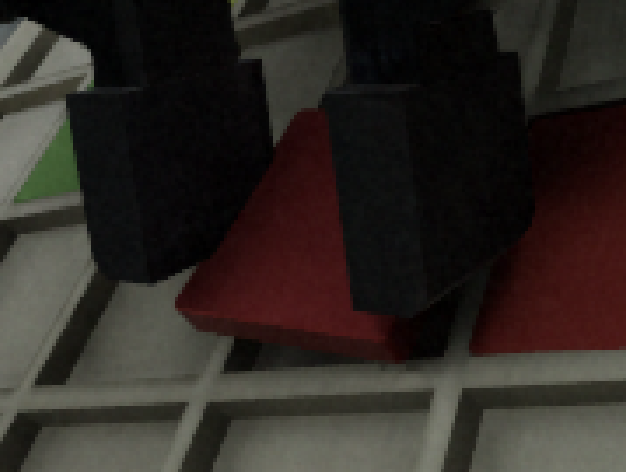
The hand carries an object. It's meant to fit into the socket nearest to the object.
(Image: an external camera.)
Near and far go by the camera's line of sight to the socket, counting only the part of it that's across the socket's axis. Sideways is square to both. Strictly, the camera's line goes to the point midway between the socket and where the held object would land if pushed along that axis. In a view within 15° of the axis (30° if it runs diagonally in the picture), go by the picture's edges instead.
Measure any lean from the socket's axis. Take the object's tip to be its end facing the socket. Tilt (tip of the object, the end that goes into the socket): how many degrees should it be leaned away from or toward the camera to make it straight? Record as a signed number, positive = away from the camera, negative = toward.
-4°
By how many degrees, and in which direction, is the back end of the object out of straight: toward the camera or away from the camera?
4°, toward the camera
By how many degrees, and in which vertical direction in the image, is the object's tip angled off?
6° down
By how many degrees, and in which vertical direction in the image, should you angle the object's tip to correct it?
6° up
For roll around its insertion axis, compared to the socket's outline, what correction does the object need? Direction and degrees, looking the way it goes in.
Counterclockwise 8°
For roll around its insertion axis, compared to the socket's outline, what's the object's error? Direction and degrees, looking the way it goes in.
Clockwise 8°
